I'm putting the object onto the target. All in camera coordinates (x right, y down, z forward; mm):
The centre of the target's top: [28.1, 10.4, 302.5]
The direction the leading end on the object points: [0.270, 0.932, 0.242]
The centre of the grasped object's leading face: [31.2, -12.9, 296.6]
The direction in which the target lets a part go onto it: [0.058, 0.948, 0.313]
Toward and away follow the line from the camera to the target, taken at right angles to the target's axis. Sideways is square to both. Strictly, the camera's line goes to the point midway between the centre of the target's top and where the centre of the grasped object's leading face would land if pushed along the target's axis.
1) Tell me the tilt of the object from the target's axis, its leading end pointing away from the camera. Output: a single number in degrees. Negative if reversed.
-2.6

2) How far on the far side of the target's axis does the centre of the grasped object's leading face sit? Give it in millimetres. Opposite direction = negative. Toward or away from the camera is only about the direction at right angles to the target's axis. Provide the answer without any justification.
2.0

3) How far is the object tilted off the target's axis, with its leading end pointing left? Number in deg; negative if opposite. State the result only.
-12.6

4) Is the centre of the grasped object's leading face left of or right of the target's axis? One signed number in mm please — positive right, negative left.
4.4
